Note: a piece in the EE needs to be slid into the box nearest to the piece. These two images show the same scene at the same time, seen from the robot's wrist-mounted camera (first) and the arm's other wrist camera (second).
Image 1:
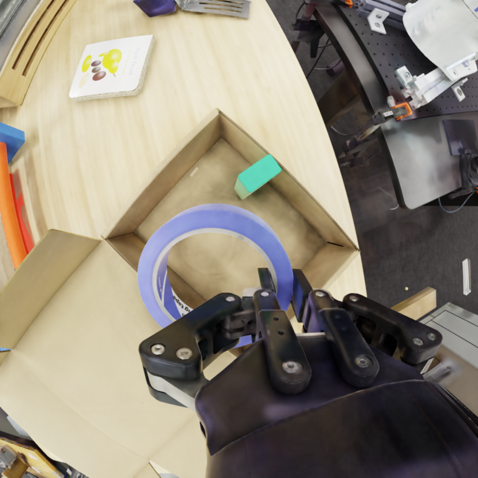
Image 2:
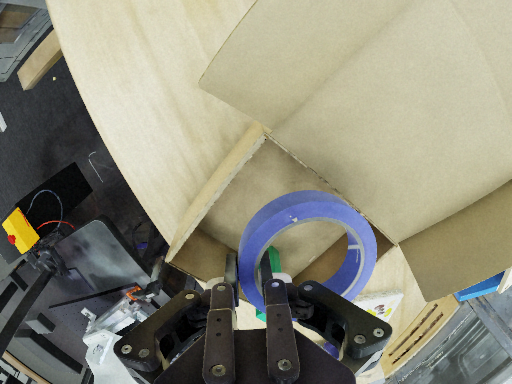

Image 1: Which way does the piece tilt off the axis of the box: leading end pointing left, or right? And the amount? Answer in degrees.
right, 3 deg
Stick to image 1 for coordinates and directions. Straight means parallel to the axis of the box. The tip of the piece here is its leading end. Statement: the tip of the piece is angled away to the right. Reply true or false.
true
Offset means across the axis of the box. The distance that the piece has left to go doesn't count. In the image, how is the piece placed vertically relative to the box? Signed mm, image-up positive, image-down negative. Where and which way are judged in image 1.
-19.2 mm
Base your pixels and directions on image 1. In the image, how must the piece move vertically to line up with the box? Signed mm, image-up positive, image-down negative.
+19.2 mm
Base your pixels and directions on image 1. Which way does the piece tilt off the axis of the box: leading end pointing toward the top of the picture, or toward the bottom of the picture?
up
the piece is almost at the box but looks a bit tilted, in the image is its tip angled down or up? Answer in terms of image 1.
its tip is angled up.
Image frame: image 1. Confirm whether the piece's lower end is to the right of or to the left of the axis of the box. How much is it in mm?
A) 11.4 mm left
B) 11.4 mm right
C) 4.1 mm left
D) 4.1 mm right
A
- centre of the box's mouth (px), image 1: (232, 244)
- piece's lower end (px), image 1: (217, 273)
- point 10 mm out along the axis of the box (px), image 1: (232, 246)
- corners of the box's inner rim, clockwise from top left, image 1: (220, 111), (356, 248), (243, 362), (104, 239)
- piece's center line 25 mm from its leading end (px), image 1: (213, 290)
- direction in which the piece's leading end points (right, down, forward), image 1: [0.00, -0.29, 0.96]
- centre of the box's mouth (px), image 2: (287, 258)
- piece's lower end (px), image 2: (303, 252)
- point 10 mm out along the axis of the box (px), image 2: (288, 265)
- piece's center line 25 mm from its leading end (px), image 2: (311, 270)
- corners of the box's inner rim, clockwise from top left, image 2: (267, 136), (395, 245), (296, 322), (168, 261)
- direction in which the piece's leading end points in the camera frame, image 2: [-0.05, -0.27, 0.96]
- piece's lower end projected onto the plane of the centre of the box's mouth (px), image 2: (300, 239)
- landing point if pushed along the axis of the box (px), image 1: (217, 268)
